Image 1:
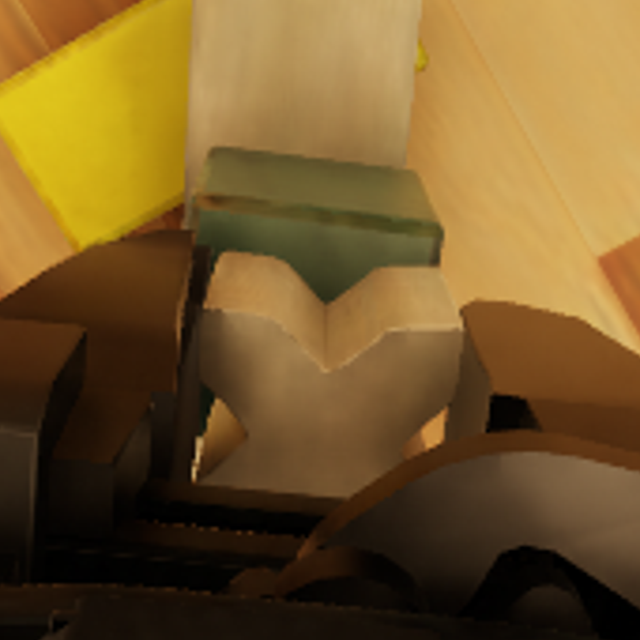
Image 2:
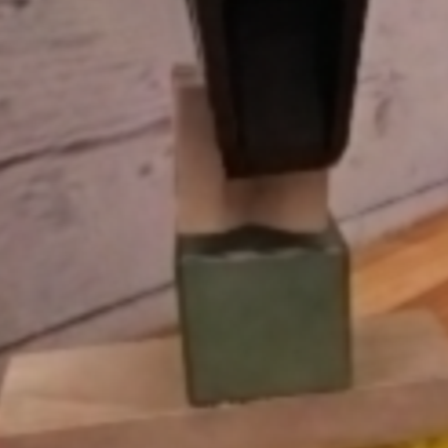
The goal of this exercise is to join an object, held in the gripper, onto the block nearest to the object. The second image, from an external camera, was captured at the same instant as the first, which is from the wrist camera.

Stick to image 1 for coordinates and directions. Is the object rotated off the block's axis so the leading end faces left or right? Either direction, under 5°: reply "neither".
neither
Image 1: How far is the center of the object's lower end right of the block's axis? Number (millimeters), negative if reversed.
+2.2
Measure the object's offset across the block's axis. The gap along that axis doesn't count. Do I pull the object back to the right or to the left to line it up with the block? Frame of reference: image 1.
left
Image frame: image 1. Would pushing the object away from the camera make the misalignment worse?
Yes
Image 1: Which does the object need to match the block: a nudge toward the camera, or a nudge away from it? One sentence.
It needs a nudge toward the camera.
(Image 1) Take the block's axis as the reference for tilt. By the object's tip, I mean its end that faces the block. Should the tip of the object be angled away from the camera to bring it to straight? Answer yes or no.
no
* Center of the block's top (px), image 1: (301, 335)
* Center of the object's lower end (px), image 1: (320, 363)
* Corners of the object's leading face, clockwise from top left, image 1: (219, 246), (442, 266), (417, 478), (203, 457)
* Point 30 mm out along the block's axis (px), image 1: (298, 449)
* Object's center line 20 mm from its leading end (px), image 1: (320, 427)
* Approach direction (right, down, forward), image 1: [0.05, -0.27, 0.96]
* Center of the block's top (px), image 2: (256, 223)
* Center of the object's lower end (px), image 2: (246, 211)
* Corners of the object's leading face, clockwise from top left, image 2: (174, 194), (303, 192), (327, 231), (177, 235)
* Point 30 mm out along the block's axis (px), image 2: (247, 56)
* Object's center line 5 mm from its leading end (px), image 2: (246, 184)
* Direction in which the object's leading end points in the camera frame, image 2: [-0.03, 0.94, 0.34]
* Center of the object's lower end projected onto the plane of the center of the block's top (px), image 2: (247, 228)
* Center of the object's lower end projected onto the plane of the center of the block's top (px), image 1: (319, 353)
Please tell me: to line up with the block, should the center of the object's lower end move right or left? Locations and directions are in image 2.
Right
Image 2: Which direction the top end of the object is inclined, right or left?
It is inclined to the right.
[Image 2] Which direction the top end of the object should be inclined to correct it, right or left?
It should be inclined to the left.
